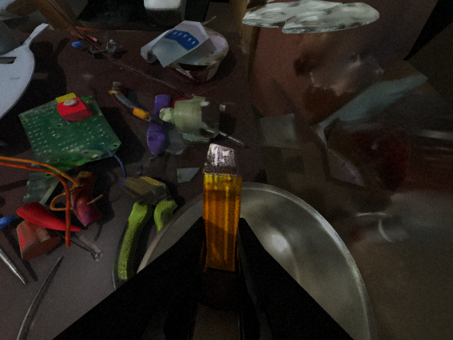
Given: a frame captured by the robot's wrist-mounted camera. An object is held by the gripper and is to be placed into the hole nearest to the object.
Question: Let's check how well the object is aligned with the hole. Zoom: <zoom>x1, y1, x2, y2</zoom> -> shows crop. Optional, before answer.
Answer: <zoom>110, 110, 320, 320</zoom>
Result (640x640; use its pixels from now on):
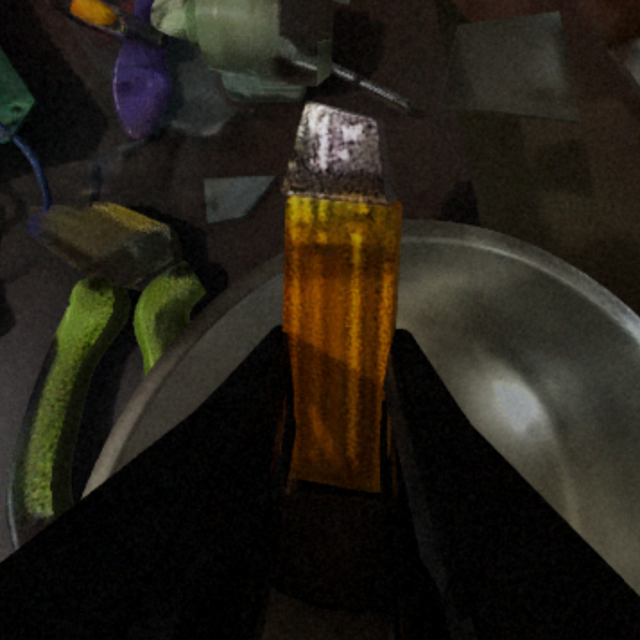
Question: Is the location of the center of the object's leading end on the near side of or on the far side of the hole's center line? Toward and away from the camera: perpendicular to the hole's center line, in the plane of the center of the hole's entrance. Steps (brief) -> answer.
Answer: Leading end at (333, 468), hole at (350, 474)
Gap along the axis ≈ 4.7 mm
Pushed straight in, it lands at (331, 488)
Its miss has a component of 14.9 px to the near side
Scale that way ≈ 3.27 px/mm
Offset = 14.9 / 3.27 = 4.6 mm
Answer: Near side
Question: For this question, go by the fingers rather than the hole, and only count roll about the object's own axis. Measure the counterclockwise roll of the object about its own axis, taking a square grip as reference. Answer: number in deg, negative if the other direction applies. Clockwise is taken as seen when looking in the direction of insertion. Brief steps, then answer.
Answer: Across its leading end, its midline runs from (287, 458) to (381, 479)
Square in the fingers, that would run from (285, 465) to (381, 472)
So it's rolled about 11° clockwise
Answer: -11
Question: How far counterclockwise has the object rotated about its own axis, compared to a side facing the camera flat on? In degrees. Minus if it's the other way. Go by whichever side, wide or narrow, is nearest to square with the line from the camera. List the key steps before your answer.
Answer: Across its leading end, its midline runs from (287, 458) to (381, 479)
Square to the camera, that would run from (285, 465) to (381, 472)
So it's rolled about 11° clockwise
Answer: -11
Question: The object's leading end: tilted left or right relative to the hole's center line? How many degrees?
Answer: 0 deg
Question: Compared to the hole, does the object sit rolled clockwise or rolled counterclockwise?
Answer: Clockwise
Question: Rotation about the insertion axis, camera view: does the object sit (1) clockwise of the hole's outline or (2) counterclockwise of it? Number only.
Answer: 1
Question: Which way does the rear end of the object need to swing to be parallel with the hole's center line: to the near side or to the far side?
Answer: Far side
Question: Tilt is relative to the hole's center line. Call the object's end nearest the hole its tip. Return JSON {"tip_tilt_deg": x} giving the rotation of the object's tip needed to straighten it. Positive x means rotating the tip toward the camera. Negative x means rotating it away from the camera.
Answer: {"tip_tilt_deg": 3}
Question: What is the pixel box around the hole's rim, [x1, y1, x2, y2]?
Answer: [289, 450, 407, 503]
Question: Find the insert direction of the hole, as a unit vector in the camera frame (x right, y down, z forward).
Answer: [-0.07, 1.00, 0.07]
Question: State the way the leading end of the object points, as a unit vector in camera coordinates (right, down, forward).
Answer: [-0.08, 0.99, 0.11]
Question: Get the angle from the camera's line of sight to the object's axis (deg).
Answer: 49 deg
